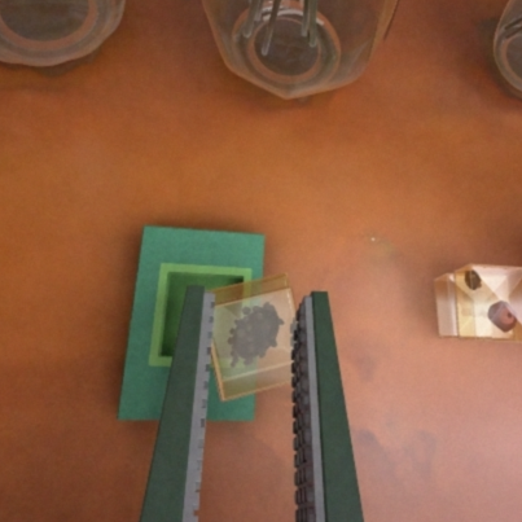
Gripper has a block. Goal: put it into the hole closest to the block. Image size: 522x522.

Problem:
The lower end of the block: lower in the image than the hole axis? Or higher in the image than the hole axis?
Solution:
lower
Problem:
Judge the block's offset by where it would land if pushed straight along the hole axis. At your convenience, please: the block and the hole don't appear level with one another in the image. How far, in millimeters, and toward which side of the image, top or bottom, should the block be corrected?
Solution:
Toward the top, 5.0 mm
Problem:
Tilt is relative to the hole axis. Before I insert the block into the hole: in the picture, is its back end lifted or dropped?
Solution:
Dropped
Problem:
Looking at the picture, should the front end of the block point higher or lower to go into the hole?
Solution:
lower
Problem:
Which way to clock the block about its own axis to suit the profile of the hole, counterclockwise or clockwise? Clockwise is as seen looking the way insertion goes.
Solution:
clockwise
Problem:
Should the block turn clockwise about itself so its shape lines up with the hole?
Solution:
yes
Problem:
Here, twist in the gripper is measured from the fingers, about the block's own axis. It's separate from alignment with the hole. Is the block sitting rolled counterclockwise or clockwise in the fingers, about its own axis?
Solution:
counterclockwise
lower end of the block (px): (253, 326)
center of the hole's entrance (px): (202, 314)
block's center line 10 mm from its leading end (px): (255, 337)
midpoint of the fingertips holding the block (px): (255, 315)
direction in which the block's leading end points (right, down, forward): [-0.16, -0.08, 0.98]
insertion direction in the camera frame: [-0.18, 0.26, 0.95]
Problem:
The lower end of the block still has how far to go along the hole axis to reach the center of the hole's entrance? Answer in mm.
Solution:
Can't tell exactly when looking along the axis: roughly 26 to 45 mm. A look from the side would help.
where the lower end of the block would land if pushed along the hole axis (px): (248, 327)
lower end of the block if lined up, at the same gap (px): (199, 311)
